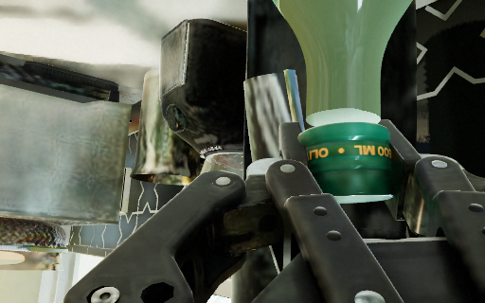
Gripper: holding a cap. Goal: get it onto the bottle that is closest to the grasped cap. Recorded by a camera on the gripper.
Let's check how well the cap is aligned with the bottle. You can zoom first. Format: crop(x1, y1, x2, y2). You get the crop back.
crop(260, 60, 410, 210)
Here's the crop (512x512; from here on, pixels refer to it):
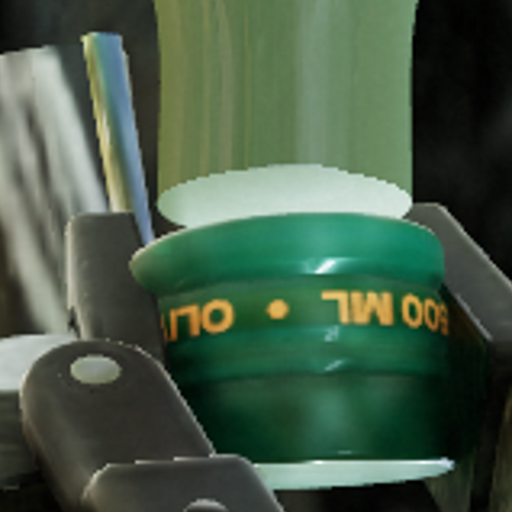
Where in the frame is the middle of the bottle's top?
[281, 206]
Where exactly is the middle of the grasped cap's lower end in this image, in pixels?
[280, 248]
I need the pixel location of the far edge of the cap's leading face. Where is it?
[280, 281]
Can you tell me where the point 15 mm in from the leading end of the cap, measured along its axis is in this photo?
[291, 395]
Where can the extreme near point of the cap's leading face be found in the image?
[281, 209]
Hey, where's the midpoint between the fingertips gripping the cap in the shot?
[247, 286]
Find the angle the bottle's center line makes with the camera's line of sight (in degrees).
73
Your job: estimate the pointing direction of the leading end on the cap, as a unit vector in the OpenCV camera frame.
[-0.02, -0.98, 0.20]
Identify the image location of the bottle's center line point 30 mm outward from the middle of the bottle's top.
[279, 501]
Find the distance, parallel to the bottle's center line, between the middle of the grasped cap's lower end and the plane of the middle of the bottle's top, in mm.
4.4 mm
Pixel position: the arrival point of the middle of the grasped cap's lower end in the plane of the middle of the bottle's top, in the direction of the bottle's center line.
[281, 207]
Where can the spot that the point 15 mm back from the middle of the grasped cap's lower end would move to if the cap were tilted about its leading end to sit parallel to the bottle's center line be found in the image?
[279, 394]
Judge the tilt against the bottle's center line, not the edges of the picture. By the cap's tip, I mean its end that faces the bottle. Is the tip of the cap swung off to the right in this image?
No.
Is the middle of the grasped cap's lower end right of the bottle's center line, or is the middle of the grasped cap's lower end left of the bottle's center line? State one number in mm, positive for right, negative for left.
-0.1
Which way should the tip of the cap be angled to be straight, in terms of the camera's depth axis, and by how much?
Away from the camera, 2°
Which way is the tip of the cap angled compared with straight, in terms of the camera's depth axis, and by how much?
Toward the camera, 2°
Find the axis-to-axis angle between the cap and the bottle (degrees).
5
